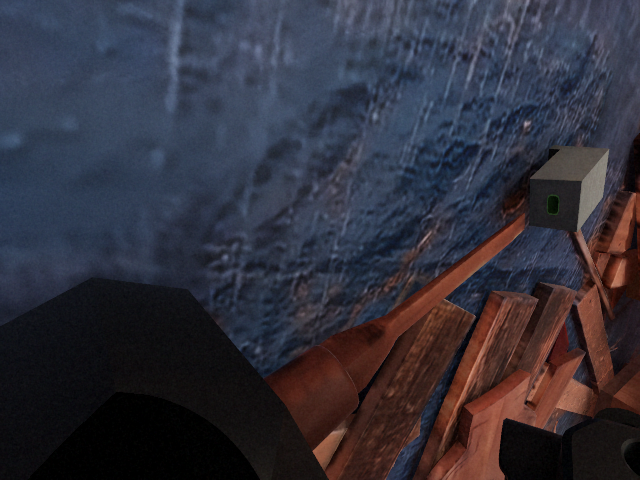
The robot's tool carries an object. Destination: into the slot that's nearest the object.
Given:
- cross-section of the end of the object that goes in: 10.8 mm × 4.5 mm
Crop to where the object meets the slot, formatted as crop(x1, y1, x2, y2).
crop(440, 140, 580, 280)
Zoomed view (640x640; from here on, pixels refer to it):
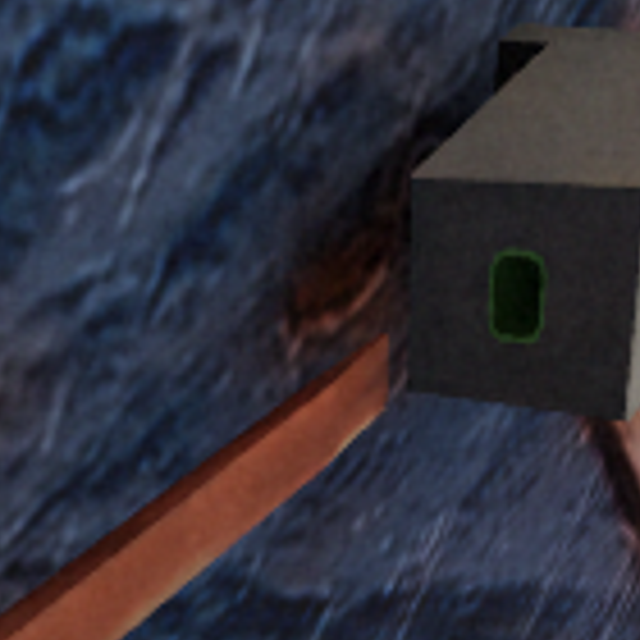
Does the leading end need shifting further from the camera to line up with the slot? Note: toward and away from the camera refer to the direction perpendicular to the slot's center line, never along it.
yes
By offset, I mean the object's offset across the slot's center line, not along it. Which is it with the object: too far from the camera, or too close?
Too close to the camera, 4 mm.
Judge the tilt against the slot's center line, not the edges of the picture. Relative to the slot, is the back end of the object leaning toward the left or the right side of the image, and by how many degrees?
Toward the left side, 7 degrees
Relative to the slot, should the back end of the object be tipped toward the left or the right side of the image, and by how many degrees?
Toward the right side, 7 degrees
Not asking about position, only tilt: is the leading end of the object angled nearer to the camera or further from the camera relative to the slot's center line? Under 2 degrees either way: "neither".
nearer
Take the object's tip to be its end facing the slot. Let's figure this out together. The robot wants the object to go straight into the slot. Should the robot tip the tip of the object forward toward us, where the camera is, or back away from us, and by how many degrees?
Back away from us, 5 degrees.
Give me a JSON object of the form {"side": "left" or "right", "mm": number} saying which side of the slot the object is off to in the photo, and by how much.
{"side": "left", "mm": 6}
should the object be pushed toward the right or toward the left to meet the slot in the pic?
toward the right
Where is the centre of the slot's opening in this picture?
(516, 296)
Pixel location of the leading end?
(384, 371)
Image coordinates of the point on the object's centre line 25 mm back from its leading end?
(257, 468)
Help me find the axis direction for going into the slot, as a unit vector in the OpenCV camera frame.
[0.73, -0.49, 0.48]
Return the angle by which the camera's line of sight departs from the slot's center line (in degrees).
31
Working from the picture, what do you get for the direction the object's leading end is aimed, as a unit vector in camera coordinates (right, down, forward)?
[0.81, -0.46, 0.36]
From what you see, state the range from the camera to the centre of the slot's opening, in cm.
23.8 cm
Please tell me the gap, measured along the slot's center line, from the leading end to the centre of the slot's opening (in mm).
35
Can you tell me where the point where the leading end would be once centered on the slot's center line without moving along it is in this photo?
(407, 421)
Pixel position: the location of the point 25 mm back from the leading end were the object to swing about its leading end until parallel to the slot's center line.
(289, 473)
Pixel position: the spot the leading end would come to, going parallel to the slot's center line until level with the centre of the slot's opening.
(496, 249)
